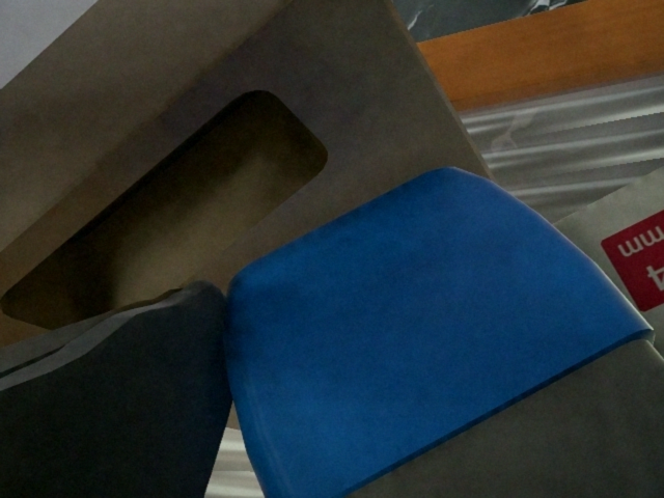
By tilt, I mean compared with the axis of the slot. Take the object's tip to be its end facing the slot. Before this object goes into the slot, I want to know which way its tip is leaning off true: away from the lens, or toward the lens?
Away from the lens

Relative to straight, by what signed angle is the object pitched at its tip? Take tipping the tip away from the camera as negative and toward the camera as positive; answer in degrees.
-6°

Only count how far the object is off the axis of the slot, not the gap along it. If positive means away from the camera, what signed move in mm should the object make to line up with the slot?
-11 mm

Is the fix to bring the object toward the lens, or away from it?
Toward the lens, 11 mm.

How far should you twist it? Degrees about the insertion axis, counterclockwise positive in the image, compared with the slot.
+17

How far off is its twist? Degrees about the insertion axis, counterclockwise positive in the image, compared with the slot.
-17

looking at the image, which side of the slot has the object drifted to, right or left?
right
